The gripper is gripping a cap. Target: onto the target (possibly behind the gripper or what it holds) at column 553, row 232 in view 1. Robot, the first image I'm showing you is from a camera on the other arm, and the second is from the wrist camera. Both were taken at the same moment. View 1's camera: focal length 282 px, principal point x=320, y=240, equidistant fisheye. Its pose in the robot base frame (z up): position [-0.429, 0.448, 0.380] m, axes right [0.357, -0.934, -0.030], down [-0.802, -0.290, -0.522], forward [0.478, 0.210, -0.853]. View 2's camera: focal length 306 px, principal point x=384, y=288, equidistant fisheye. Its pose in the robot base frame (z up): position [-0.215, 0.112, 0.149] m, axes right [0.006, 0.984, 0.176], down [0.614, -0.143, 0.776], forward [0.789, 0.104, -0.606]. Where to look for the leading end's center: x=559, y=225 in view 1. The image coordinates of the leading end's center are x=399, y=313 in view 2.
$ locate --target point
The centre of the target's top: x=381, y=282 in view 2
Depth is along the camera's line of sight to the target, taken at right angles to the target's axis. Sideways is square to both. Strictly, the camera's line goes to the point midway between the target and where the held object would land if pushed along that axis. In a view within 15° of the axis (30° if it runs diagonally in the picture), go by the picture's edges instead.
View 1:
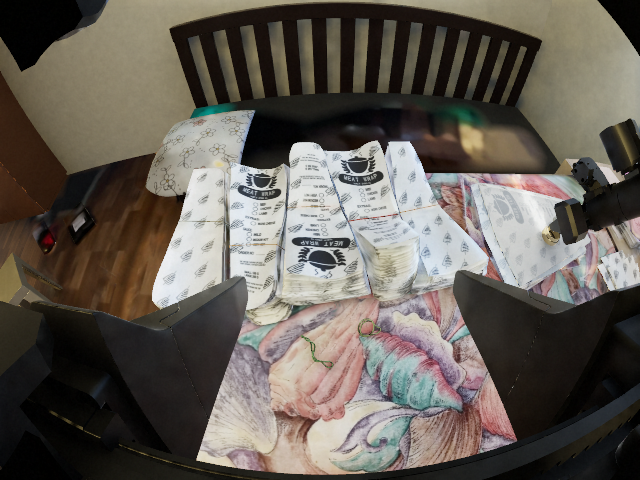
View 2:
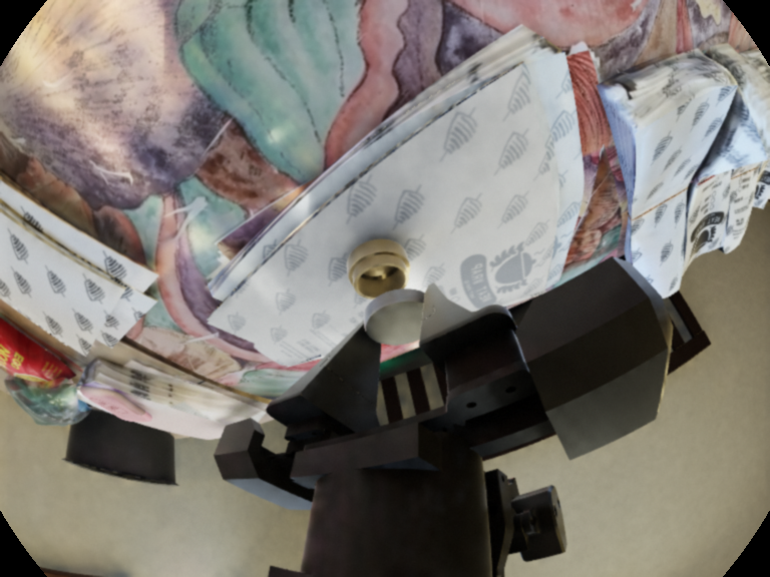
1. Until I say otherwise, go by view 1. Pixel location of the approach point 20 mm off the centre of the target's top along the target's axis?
x=559, y=226
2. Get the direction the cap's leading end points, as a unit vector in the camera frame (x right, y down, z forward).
[0.01, 0.43, 0.90]
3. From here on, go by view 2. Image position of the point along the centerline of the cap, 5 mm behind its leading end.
x=401, y=320
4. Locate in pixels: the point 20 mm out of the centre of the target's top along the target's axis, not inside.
x=387, y=309
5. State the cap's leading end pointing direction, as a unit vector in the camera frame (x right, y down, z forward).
[-0.12, -0.72, 0.68]
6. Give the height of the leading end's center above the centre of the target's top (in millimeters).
26.5
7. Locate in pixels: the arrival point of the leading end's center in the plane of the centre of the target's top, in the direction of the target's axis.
x=390, y=276
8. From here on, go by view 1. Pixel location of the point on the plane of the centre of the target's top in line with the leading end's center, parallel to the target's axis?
x=552, y=233
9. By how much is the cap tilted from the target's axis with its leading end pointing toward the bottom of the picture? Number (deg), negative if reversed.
-5.9
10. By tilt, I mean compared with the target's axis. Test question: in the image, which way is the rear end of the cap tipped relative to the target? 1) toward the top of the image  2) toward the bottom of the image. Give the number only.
2
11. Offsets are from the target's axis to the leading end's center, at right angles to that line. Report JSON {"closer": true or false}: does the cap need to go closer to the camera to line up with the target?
{"closer": false}
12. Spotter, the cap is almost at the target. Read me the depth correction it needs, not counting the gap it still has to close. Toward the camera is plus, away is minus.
-7.2 mm
